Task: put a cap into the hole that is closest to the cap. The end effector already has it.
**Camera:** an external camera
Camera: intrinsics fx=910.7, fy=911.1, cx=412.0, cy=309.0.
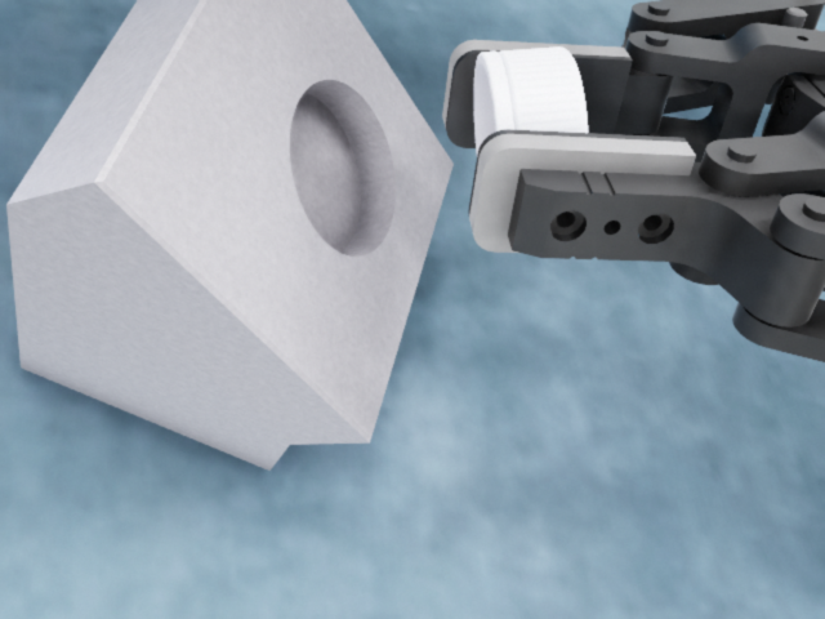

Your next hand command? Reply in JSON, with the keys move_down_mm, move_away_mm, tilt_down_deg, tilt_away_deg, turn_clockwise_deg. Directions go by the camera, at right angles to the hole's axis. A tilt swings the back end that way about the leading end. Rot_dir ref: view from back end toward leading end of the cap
{"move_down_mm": 0.0, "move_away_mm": 0.3, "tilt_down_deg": -7, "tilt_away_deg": -34, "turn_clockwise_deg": 0}
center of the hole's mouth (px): (346, 168)
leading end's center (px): (485, 138)
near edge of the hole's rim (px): (293, 180)
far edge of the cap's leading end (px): (474, 134)
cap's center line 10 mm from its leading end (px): (535, 133)
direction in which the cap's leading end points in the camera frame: [-0.99, 0.10, -0.04]
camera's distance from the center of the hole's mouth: 20.1 cm
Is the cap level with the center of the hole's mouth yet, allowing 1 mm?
no
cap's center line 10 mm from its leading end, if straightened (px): (531, 128)
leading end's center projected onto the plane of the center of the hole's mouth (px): (346, 168)
